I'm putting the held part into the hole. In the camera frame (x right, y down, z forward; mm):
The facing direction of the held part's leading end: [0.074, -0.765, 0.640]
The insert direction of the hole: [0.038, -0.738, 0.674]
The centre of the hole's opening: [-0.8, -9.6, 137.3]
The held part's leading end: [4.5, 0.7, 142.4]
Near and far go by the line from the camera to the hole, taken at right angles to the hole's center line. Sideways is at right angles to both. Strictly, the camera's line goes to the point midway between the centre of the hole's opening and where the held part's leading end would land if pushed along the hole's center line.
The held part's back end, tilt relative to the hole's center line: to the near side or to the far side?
Far side
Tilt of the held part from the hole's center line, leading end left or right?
Right
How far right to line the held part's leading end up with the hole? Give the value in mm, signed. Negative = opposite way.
-5.7
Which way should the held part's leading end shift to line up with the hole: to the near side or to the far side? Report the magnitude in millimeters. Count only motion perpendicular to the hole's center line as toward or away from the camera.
Near side, 10.6 mm
